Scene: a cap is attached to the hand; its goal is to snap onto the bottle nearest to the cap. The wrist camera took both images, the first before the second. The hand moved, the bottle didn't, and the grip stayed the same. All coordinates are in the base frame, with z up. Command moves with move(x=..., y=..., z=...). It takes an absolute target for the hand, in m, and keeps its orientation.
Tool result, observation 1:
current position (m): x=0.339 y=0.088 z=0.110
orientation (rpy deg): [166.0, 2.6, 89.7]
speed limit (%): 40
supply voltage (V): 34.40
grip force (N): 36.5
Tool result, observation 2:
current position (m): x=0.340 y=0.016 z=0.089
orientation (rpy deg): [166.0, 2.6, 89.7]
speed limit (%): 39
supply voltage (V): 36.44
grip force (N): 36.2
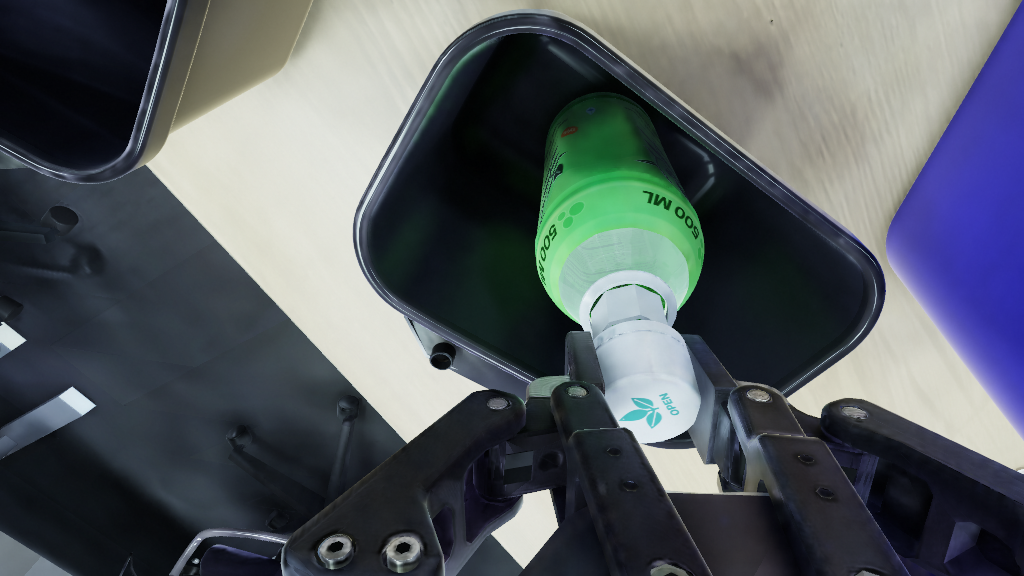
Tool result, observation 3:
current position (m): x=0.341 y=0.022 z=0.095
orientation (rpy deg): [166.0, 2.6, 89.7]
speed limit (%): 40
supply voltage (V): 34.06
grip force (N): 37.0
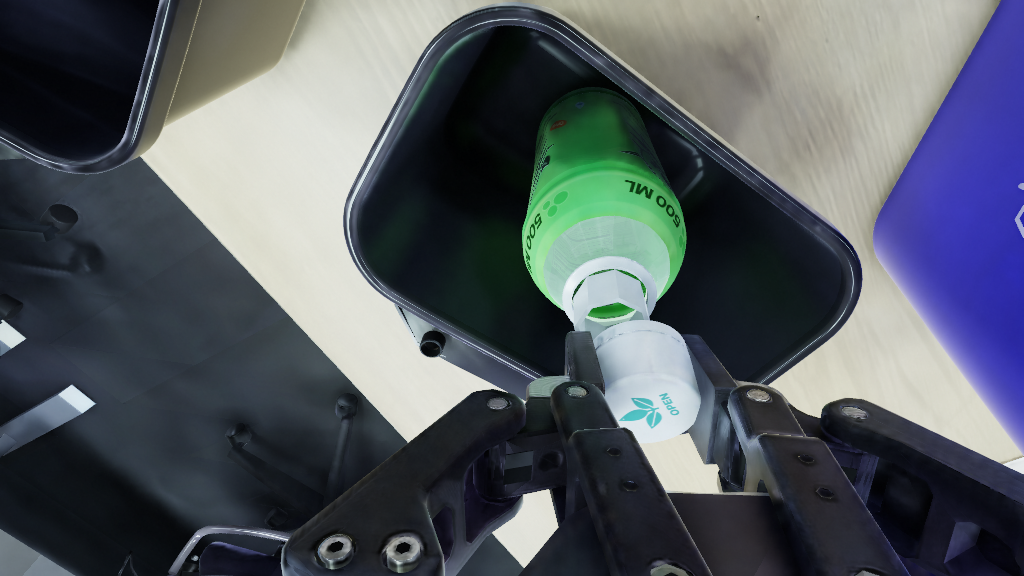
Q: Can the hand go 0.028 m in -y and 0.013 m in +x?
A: move(x=0.354, y=-0.006, z=0.095)
